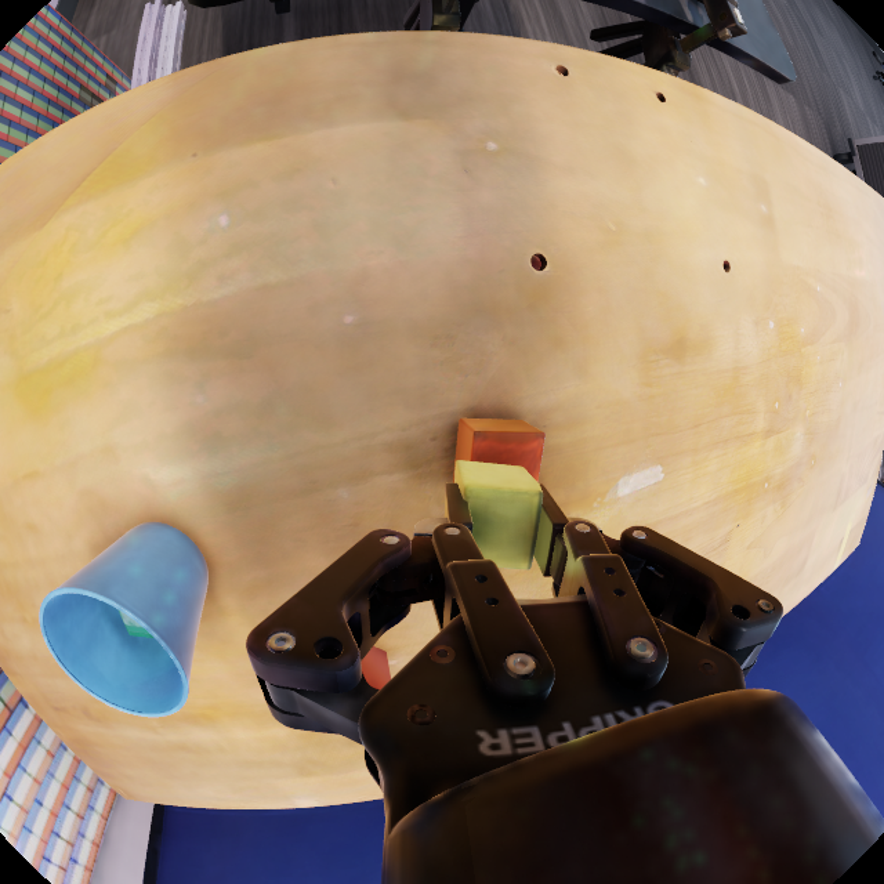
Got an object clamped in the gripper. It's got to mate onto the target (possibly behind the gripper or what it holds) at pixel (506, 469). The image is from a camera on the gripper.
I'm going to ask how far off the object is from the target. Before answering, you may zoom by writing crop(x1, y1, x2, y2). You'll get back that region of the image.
crop(360, 350, 640, 630)
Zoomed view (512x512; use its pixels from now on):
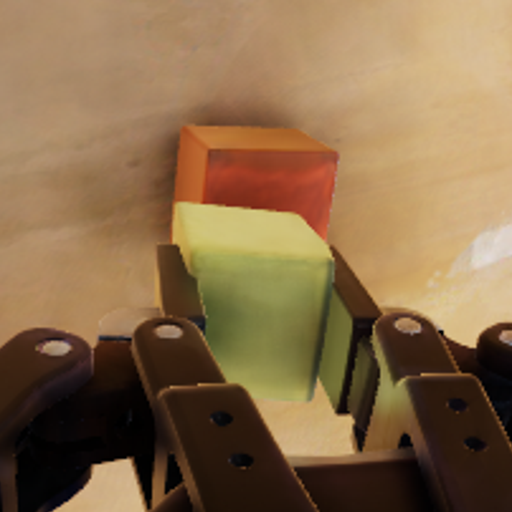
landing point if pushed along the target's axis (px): (211, 246)
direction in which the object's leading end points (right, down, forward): [0.04, -0.29, 0.96]
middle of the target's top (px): (268, 219)
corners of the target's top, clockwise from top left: (206, 148), (341, 151), (322, 281), (193, 287)
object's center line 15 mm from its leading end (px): (236, 299)
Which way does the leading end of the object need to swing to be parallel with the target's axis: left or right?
left
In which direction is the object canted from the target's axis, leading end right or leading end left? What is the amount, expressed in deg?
15° right
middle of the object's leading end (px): (232, 271)
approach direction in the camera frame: [-0.22, -0.27, 0.94]
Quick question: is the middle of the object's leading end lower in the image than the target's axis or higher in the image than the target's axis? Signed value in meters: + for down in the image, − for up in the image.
0.0061
